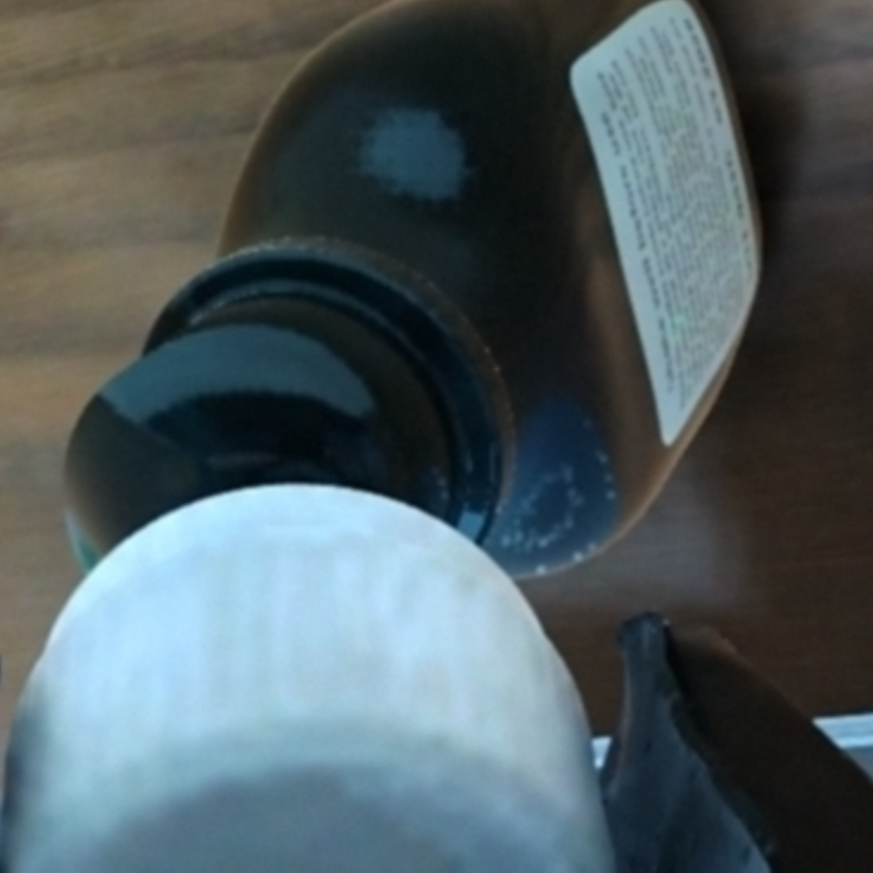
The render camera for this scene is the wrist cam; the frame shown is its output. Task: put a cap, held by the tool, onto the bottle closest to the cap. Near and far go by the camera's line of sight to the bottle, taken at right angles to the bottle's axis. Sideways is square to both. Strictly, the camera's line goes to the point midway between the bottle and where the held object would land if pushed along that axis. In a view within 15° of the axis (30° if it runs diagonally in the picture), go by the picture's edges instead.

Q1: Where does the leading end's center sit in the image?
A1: (296, 710)
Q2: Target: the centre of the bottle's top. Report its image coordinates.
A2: (219, 522)
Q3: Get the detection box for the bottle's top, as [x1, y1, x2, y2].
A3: [62, 351, 391, 688]
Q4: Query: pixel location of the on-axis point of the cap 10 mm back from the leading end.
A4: (301, 830)
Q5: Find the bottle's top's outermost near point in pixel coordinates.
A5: (324, 404)
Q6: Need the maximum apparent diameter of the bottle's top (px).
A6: 364 px
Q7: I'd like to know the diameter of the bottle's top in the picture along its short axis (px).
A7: 295 px
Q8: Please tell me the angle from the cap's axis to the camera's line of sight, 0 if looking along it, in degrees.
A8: 36 deg
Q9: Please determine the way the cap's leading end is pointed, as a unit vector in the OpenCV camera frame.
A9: [0.00, -0.34, 0.94]
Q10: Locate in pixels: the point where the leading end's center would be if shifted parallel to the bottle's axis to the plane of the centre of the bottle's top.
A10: (399, 582)
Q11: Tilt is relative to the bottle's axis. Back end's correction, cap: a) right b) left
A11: b
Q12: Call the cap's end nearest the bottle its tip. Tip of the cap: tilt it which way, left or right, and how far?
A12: 22° to the right
